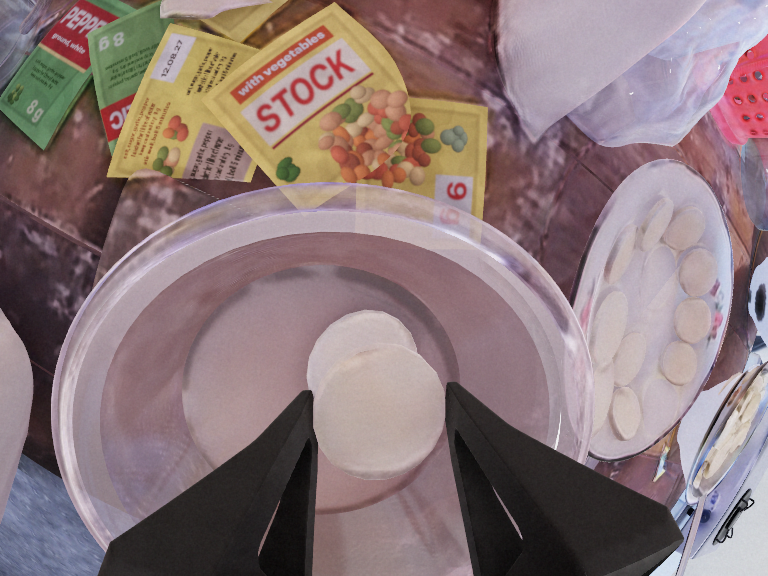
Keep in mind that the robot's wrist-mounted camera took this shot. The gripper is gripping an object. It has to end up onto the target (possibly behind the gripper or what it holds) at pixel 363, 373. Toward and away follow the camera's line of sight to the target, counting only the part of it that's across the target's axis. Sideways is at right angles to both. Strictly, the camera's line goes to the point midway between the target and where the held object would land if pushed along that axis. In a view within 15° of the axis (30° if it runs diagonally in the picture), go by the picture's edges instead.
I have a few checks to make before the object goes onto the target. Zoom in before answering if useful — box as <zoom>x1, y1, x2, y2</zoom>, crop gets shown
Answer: <zoom>200, 250, 520, 570</zoom>
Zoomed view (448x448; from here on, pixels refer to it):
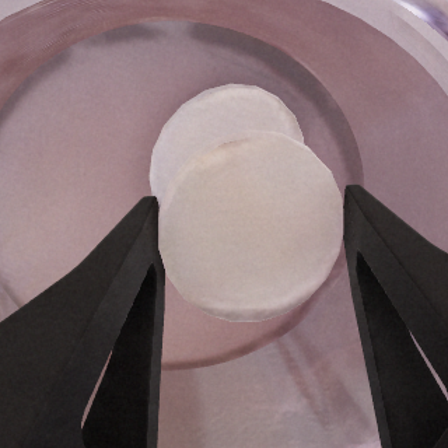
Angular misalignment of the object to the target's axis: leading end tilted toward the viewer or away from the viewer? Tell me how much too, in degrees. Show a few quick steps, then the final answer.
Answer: If it were straight, the object would be seen about 32° from end-on
It's seen about 31° from end-on
Its back end leans 32 - 31 = 1° toward the viewer, so its leading end points away from the viewer
=> 1° away
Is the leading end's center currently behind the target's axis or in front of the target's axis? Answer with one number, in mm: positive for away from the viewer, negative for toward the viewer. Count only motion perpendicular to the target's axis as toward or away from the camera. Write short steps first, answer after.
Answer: Leading end at (252, 228), target at (229, 172)
Gap along the axis ≈ 40.1 mm
Pushed straight on, it lands at (223, 163)
Its miss has a component of 10.0 px toward the viewer
Scale that way ≈ 3.05 px/mm
Offset = 10.0 / 3.05 = 3.3 mm
=> -3.3
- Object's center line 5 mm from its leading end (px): (257, 239)
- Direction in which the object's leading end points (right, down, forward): [-0.22, -0.15, 0.96]
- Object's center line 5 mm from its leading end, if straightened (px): (257, 239)
